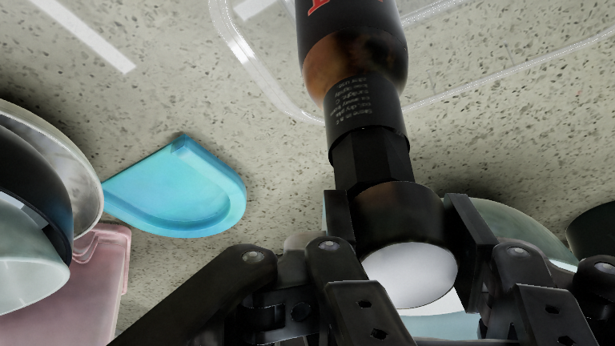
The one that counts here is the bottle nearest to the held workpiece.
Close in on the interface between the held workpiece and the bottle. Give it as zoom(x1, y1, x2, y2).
zoom(300, 156, 490, 346)
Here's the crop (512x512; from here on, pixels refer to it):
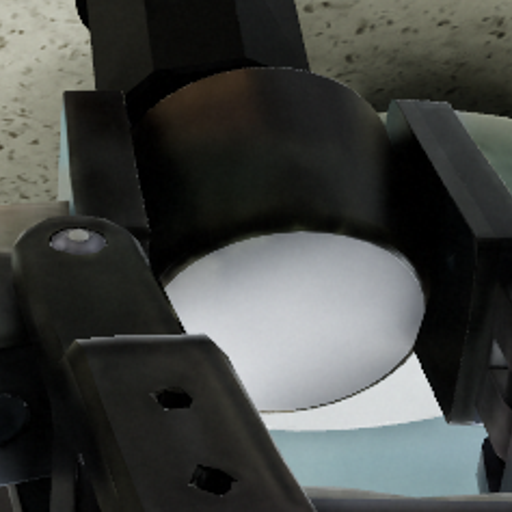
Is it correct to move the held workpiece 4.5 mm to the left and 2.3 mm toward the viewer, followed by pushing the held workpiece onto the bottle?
Not yet. Swing the held workpiece's tail end 13° away from the viewer, pivoting on its leading end. Then make that move, and push it straight on.
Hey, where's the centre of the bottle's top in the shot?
(208, 126)
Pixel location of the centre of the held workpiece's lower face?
(252, 168)
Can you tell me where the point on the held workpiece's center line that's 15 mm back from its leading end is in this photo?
(269, 260)
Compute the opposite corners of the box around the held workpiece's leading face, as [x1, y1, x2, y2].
[116, 65, 391, 259]
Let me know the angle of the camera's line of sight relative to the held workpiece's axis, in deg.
45°
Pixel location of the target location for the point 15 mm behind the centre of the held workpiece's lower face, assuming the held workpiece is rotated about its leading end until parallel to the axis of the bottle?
(272, 276)
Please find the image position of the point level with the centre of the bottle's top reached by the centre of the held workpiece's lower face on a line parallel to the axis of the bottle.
(245, 130)
